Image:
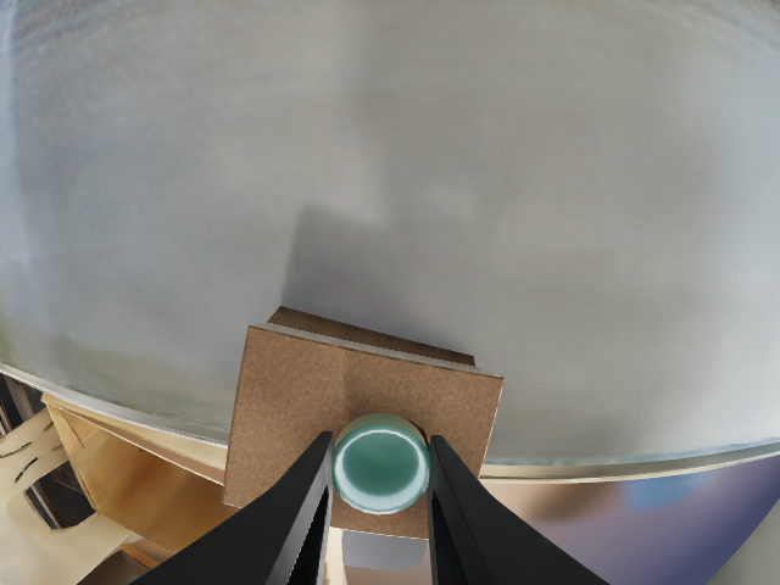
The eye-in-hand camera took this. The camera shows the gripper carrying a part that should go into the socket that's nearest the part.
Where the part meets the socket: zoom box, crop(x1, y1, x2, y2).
crop(290, 340, 470, 520)
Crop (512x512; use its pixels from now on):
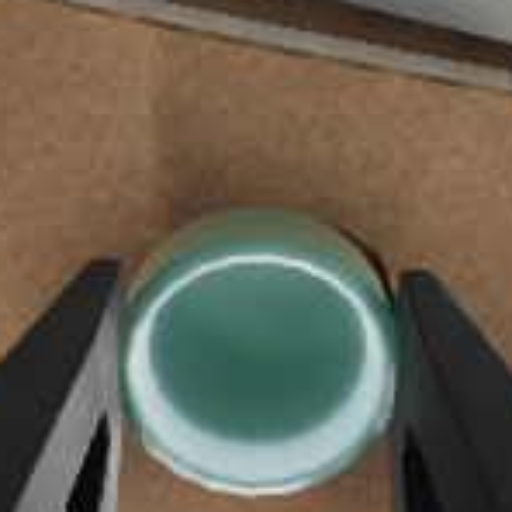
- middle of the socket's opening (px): (279, 339)
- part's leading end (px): (256, 332)
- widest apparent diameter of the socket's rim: 262 px
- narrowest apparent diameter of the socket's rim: 235 px
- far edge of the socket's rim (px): (312, 448)
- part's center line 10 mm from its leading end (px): (257, 368)
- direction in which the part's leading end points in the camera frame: [-0.03, 0.05, 1.00]
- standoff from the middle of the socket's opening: 9 mm
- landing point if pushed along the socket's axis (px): (249, 304)

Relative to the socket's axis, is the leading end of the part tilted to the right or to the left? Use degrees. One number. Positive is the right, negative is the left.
5

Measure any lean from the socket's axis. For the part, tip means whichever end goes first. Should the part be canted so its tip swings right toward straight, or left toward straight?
Left

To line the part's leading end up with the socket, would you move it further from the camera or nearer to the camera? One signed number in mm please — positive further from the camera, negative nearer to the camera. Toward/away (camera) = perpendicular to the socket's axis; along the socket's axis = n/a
5

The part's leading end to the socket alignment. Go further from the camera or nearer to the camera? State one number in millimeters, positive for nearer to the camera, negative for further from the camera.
-5

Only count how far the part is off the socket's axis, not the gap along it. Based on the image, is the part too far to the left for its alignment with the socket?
Yes

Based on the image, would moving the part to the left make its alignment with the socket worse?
Yes

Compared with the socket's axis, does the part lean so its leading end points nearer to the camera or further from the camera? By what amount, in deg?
further, 1°
